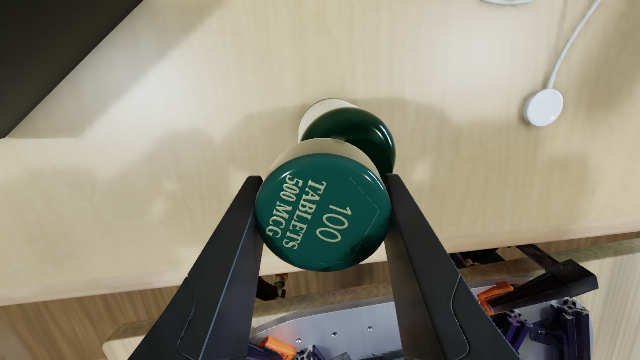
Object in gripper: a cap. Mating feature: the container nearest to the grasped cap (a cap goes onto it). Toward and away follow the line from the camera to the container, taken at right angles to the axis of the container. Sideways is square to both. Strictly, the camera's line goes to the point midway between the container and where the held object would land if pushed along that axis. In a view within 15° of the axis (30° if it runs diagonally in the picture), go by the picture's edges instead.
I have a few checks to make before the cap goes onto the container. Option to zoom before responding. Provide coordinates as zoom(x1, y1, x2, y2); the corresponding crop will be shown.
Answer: zoom(180, 120, 420, 360)
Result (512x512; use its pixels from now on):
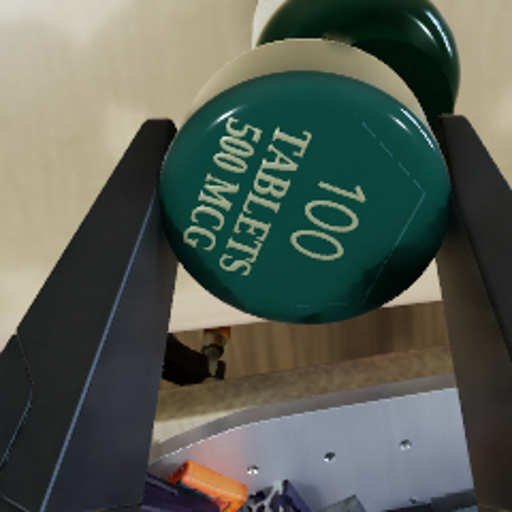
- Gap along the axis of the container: 22.1 mm
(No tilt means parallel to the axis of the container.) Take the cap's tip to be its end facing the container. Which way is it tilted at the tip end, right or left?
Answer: right
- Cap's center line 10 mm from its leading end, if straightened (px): (310, 182)
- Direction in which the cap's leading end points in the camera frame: [0.03, -0.41, 0.91]
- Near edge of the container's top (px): (349, 43)
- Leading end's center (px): (305, 156)
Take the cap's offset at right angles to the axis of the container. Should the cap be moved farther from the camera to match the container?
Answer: Yes
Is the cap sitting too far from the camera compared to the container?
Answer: No
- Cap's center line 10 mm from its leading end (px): (304, 187)
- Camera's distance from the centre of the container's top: 12.0 cm
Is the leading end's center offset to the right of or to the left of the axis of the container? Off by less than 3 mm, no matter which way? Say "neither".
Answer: Left
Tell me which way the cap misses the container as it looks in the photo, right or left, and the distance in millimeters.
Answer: Left, 14.3 millimeters
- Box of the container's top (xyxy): [298, 37, 453, 187]
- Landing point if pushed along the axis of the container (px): (297, 113)
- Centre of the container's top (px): (376, 116)
